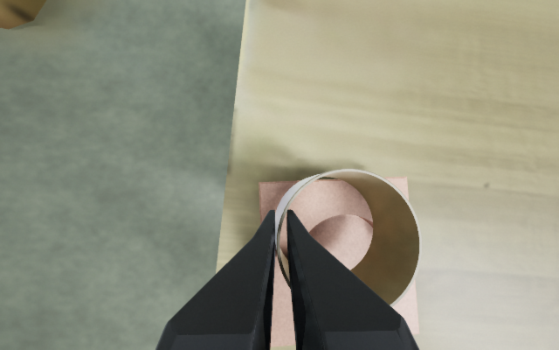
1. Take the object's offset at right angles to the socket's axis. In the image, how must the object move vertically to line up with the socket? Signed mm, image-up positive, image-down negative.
-32.2 mm

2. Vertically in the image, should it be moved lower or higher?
Lower

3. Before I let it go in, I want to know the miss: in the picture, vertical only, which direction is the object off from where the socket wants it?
Up

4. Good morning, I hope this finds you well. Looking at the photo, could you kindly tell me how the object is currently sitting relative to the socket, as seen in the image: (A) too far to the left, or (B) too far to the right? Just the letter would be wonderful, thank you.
A
